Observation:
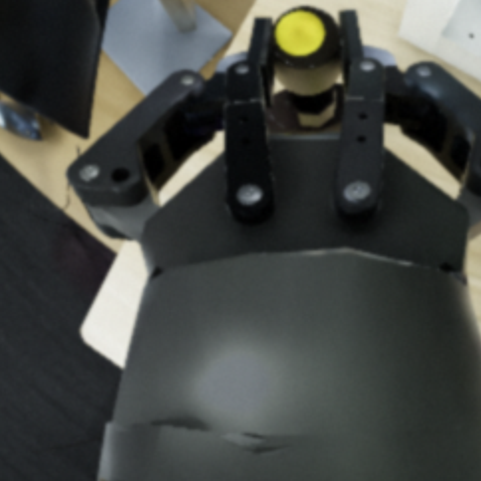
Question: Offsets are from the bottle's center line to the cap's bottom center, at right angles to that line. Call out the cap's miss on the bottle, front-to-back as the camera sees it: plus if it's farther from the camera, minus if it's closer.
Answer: +3.2 mm
